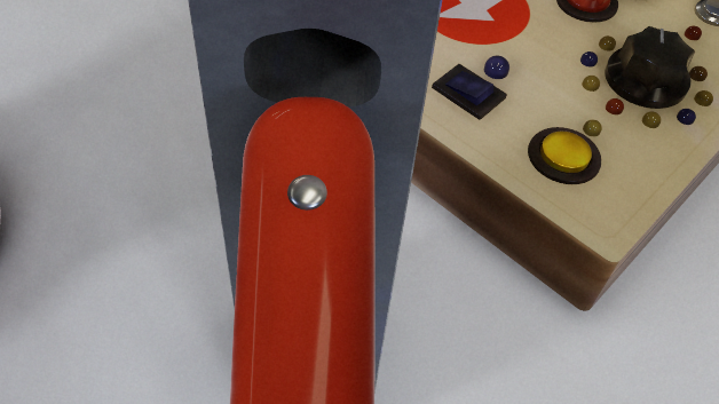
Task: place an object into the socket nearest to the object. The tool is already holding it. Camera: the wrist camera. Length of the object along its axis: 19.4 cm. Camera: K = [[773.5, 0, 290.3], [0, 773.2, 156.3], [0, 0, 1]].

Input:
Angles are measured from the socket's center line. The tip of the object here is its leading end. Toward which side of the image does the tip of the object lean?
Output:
Left
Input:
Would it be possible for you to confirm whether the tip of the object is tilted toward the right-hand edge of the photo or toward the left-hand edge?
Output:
It is tilted toward the left-hand edge.
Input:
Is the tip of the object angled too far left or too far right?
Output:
Too far left
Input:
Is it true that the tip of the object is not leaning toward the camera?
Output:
No
